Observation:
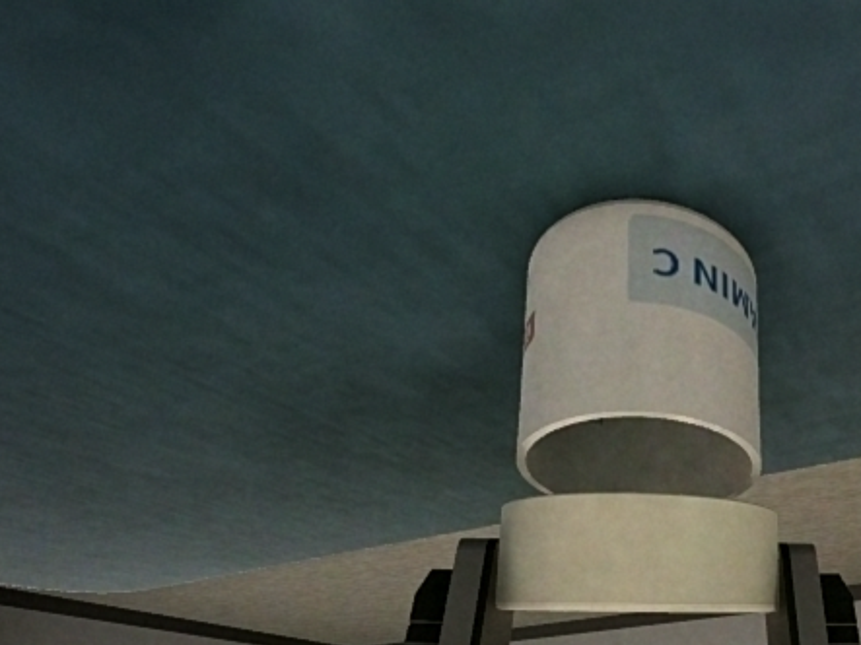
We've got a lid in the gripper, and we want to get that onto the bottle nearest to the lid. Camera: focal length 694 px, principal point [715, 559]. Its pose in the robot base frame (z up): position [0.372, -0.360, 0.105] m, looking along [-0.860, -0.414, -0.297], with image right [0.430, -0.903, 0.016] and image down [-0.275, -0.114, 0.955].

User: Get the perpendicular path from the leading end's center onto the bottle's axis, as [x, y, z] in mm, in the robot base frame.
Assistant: [-0.4, 0.3, 0.0]

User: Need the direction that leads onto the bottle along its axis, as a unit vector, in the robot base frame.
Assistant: [0.00, 0.00, -1.00]

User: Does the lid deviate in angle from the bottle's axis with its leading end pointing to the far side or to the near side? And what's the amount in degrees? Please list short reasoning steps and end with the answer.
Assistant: If it were straight, the lid would be seen about 69° from end-on
It's seen about 83° from end-on
Its rear end leans 83 - 69 = 14° to the far side, so its leading end points to the near side
Answer: near side, 14 degrees

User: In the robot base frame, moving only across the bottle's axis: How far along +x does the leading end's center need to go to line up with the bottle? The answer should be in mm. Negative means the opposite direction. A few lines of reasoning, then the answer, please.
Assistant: Move right ≈ -0.4 mm, along [0.33, -0.94, 0.00]
Move to the far side ≈ 0.2 mm, along [-0.94, -0.33, 0.00]
x: -0.4 × 0.33 + 0.2 × -0.94 = -0.3 mm
Answer: -0.3

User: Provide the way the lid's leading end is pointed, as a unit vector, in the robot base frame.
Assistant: [0.22, 0.08, -0.97]

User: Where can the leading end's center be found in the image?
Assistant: [642, 513]

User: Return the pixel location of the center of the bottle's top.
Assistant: [640, 471]

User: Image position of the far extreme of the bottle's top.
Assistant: [640, 514]

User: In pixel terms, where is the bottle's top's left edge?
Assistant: [516, 467]

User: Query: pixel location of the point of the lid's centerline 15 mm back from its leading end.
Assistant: [641, 589]

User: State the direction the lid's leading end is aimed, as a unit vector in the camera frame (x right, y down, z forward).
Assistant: [0.01, -1.00, 0.06]

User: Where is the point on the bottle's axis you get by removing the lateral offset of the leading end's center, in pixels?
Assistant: [640, 513]

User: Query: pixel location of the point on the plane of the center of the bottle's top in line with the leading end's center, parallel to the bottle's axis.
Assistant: [643, 471]
